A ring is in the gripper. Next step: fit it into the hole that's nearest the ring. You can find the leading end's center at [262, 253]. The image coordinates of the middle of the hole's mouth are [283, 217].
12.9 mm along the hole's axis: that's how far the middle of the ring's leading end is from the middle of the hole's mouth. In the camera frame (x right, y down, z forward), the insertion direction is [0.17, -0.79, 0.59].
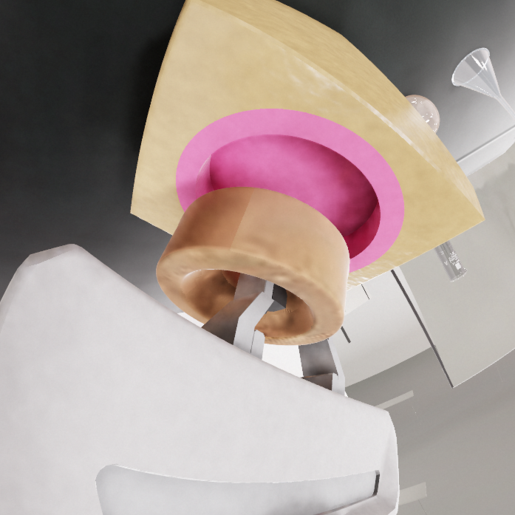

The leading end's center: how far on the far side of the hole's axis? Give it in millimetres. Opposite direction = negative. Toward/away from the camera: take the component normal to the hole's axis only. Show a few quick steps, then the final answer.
Leading end at [262, 253], hole at [283, 217]
Gap along the axis ≈ 12.9 mm
Pushed straight in, it lands at [268, 231]
Its miss has a component of 18.4 px away from the camera
Scale that way ≈ 1.33 px/mm
Offset = 18.4 / 1.33 = 13.8 mm
=> 13.8

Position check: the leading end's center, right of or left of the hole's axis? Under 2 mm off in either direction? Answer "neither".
Left

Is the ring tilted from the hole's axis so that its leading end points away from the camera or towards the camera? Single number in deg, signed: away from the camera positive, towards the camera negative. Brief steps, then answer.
If it were straight, the ring would be seen about 58° from end-on
It's seen about 55° from end-on
Its rear end leans 58 - 55 = 3° towards the camera, so its leading end points away from the camera
=> 3

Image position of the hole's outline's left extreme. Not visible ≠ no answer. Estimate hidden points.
[195, 192]

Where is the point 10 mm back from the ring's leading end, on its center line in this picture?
[256, 271]

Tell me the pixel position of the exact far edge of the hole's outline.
[269, 263]

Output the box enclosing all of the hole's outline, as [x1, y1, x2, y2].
[195, 134, 380, 268]

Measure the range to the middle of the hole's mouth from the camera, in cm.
12.5 cm

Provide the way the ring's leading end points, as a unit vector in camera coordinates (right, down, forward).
[0.17, -0.76, 0.63]

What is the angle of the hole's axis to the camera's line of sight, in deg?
49

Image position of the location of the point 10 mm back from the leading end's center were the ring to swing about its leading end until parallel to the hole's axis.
[257, 271]
